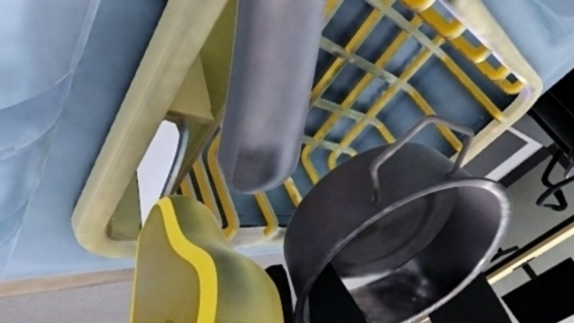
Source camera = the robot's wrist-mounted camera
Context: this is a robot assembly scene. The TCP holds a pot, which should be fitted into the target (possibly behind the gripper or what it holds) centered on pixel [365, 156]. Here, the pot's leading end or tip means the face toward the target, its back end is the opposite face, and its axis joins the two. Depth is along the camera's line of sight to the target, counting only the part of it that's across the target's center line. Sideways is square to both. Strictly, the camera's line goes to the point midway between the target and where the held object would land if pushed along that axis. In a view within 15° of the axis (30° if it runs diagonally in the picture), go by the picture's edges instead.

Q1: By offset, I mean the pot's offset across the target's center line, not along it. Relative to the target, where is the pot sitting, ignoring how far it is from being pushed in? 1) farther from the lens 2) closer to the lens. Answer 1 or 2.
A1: 1

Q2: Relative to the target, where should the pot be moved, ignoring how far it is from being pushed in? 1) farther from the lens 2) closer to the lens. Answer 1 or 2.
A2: 2

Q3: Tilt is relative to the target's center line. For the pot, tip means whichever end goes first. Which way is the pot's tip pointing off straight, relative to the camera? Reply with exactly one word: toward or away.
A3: away

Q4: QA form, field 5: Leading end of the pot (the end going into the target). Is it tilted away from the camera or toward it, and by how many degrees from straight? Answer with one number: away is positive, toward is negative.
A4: 15°

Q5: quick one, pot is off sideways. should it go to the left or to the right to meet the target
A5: to the right
